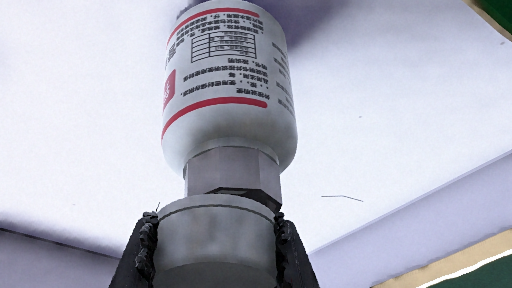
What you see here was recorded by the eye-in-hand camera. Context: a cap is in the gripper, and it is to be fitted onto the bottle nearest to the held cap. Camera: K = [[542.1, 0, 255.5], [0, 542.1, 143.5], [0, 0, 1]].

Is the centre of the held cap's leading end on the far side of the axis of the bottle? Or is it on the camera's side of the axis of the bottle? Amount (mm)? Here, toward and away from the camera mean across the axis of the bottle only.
0 mm
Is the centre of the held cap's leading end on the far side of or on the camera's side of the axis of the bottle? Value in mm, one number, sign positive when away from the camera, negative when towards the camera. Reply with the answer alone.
0
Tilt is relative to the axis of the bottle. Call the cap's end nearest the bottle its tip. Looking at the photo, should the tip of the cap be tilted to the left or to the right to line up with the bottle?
To the left.
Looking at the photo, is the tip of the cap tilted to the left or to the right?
To the right.
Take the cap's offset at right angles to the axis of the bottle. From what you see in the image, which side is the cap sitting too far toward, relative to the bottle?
The left
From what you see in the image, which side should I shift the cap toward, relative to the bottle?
The right
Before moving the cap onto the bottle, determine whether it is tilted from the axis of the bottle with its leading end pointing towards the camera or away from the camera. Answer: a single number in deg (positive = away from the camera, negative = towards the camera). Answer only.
0.5
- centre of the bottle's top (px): (232, 212)
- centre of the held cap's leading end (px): (215, 225)
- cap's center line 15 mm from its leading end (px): (214, 285)
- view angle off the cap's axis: 62.2°
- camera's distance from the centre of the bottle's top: 13.3 cm
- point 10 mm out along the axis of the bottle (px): (233, 250)
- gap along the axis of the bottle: 3 mm
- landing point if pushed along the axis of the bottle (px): (215, 212)
